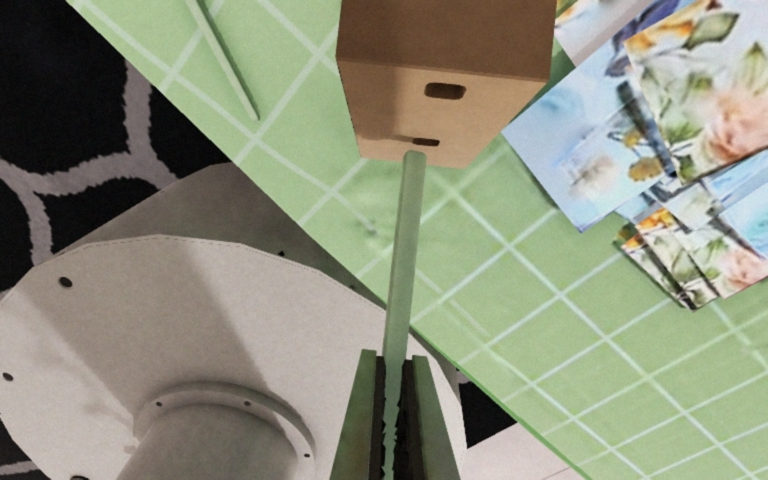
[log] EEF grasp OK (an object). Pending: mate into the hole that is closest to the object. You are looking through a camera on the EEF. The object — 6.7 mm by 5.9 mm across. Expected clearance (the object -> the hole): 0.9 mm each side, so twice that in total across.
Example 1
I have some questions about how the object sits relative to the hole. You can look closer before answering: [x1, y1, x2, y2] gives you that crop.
[340, 120, 510, 290]
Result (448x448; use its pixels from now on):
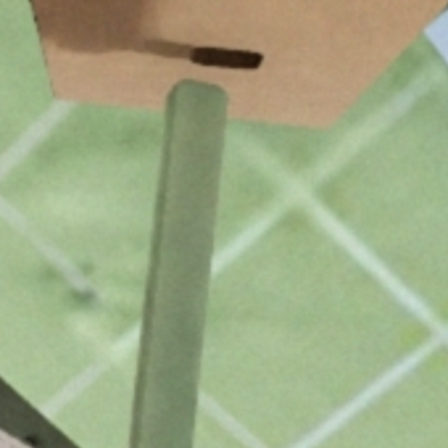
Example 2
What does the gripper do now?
Swing the object's rear end 10.8 degrees away from the camera, pivoting on its leading end. Twist it 11.6 degrees counterclockwise, as seen from its rear end. Move the object 2.9 mm right and 1.7 mm away from the camera. Then guide it straight in.
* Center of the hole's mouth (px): (225, 58)
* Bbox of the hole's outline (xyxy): [189, 46, 263, 69]
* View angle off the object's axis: 64.5 degrees
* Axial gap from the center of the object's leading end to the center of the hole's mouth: 4.4 mm
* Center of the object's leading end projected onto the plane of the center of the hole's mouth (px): (201, 52)
